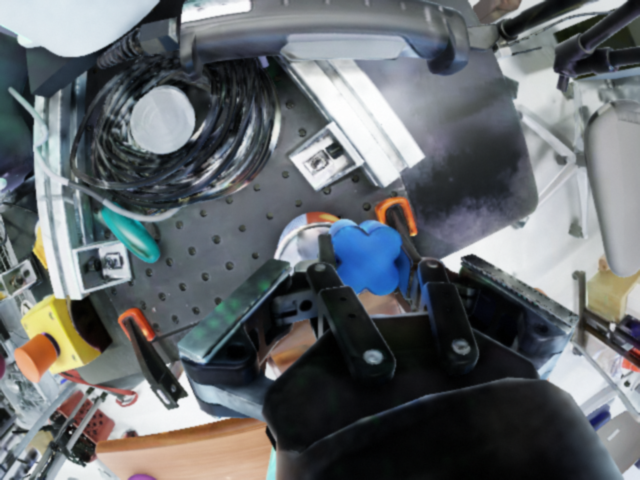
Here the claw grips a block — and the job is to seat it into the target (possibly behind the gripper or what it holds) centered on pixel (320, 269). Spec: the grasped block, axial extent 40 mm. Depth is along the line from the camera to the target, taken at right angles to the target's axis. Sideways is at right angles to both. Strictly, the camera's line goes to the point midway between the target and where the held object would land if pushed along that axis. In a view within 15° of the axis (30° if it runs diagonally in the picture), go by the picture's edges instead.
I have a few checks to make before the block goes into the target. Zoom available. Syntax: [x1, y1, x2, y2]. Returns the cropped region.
[220, 120, 440, 340]
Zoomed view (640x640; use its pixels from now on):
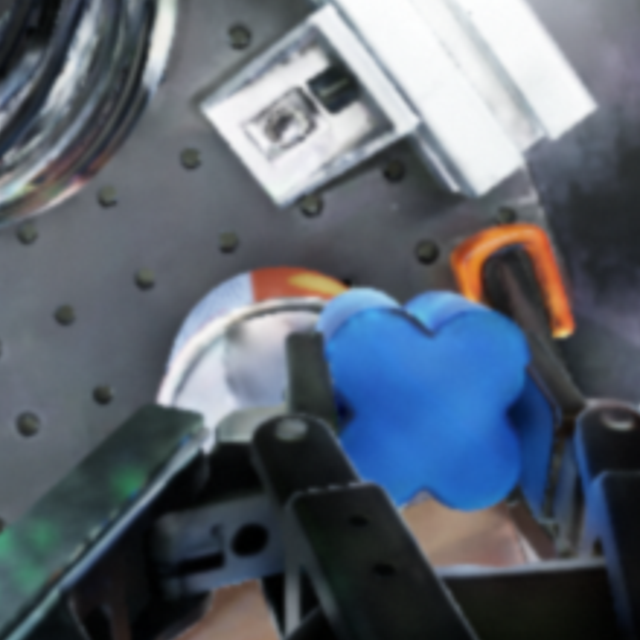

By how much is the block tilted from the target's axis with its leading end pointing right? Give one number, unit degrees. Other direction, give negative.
+1

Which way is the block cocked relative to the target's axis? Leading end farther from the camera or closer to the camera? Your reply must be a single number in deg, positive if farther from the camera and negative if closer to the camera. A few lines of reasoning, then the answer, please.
If it were straight, the block would be seen about 18° from end-on
It's seen about 13° from end-on
Its rear end leans 18 - 13 = 5° closer to the camera, so its leading end points farther from the camera
Answer: +5

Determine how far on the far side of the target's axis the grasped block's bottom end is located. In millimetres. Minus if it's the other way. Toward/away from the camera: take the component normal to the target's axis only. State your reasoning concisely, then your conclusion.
Leading end at (398, 373), target at (293, 436)
Gap along the axis ≈ 7.5 mm
Pushed straight in, it lands at (392, 365)
Its miss has a component of 23.2 px closer to the camera
Scale that way ≈ 4.18 px/mm
Offset = 23.2 / 4.18 = 5.6 mm
Answer: -5.6
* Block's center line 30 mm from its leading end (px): (419, 401)
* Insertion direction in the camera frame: [-0.07, -0.22, 0.97]
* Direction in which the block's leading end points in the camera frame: [-0.01, -0.15, 0.99]
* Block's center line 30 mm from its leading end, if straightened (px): (428, 413)
